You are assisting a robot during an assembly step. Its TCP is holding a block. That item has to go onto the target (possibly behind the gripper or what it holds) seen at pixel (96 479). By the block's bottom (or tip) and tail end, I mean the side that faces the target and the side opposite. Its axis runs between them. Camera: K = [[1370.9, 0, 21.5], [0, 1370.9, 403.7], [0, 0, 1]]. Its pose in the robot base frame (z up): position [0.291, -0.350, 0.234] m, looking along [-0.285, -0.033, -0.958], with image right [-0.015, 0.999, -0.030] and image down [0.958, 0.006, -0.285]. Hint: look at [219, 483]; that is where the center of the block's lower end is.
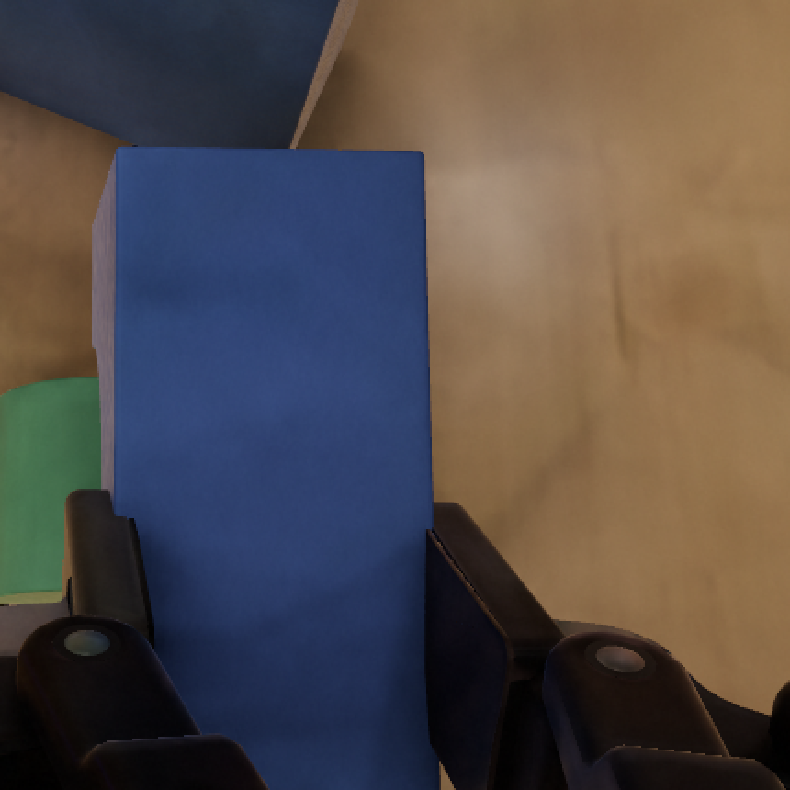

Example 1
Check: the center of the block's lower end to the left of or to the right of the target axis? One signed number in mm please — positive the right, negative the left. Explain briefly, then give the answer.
Bottom at [219, 483], target at [96, 479]
Gap along the axis ≈ 25.3 mm
Pushed straight on, it lands at [202, 519]
Its miss has a component of 104.6 px to the right
Scale that way ≈ 6.26 px/mm
Offset = 104.6 / 6.26 = 16.7 mm
Final answer: 16.7
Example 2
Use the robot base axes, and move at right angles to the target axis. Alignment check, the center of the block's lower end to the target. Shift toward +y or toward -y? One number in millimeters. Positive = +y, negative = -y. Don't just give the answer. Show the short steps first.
Move to the right ≈ -16.7 mm, along [-0.01, 1.00, 0.00]
Move toward the bottom of the picture ≈ -6.6 mm, along [1.00, 0.01, 0.00]
y: -16.7 × 1.0 + -6.6 × 0.01 = -16.8 mm
Final answer: -16.8
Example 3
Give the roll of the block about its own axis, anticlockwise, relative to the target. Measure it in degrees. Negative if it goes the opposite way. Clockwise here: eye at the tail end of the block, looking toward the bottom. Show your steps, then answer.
Across its bottom, its midline runs from [217, 224] to [221, 752]
Matched to the target, that would run from [219, 224] to [219, 752]
So it's rolled about 0°
Final answer: 0
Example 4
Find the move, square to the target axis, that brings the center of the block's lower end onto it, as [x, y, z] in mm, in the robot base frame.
[-6.4, -16.8, 0.0]
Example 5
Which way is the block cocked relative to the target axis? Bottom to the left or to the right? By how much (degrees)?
3 degrees left
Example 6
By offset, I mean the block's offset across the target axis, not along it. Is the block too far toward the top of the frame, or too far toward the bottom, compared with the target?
Too far toward the bottom
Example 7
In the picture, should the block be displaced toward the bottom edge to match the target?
No
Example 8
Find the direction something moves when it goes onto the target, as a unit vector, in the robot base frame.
[0.00, 0.00, -1.00]
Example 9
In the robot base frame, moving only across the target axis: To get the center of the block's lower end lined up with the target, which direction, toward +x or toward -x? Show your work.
Move to the right ≈ -16.7 mm, along [-0.01, 1.00, 0.00]
Move toward the bottom of the picture ≈ -6.6 mm, along [1.00, 0.01, 0.00]
x: -16.7 × -0.01 + -6.6 × 1.0 = -6.4 mm
Final answer: -x
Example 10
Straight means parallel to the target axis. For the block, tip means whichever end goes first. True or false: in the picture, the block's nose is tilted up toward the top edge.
True
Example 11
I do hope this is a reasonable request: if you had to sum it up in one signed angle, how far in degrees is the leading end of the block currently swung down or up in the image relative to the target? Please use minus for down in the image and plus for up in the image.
+11°
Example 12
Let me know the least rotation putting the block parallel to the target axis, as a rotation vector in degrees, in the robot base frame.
[3, -10, 0]
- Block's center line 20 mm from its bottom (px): [246, 475]
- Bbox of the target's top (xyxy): [59, 376, 134, 588]
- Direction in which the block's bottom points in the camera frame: [-0.03, 0.11, 0.99]
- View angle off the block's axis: 10 degrees
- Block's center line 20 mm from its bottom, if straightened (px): [236, 447]
